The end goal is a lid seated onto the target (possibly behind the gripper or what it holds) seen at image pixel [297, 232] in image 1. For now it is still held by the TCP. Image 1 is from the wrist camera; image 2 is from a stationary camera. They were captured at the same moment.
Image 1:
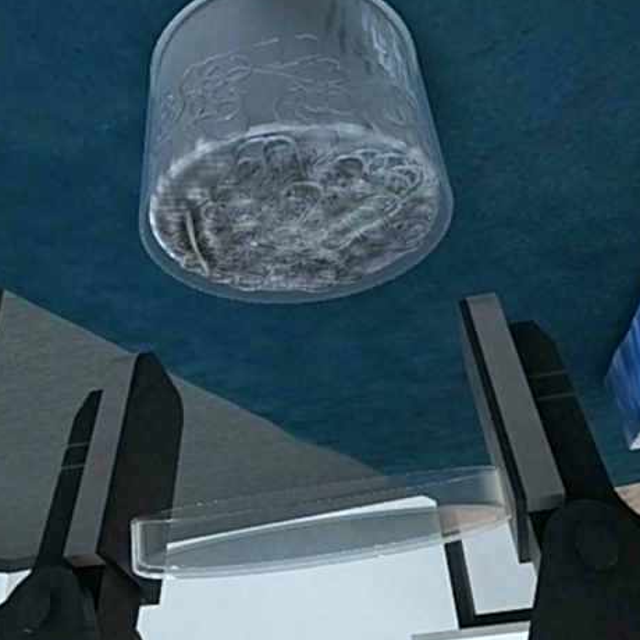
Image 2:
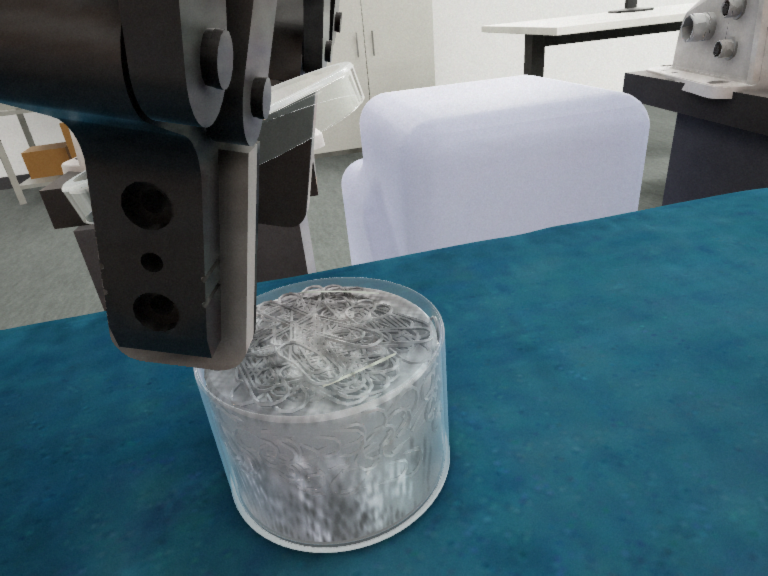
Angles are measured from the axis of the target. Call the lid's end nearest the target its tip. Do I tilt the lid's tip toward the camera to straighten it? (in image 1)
No.
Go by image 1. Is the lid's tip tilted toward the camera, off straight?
Yes.
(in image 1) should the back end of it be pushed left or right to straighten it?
left
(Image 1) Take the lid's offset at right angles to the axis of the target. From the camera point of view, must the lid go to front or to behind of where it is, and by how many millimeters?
To front, 13.3 mm
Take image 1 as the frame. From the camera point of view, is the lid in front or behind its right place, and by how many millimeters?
Behind, 13.3 mm
